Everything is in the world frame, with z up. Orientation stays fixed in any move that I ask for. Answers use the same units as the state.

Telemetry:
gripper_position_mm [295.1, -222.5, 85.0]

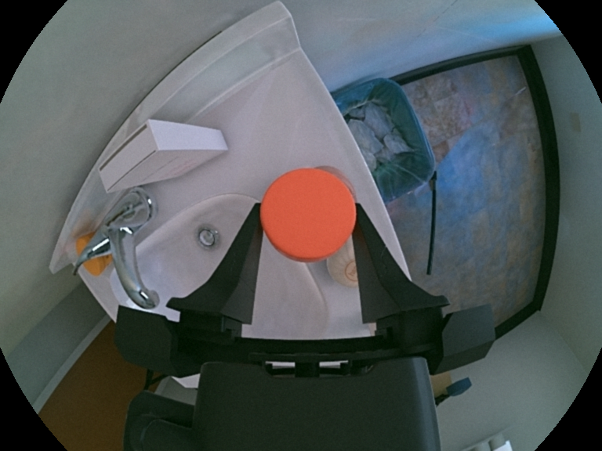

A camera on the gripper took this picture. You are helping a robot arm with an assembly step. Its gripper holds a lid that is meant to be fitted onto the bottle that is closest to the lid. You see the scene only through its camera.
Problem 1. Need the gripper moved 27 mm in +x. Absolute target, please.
[322.1, -222.5, 85.0]
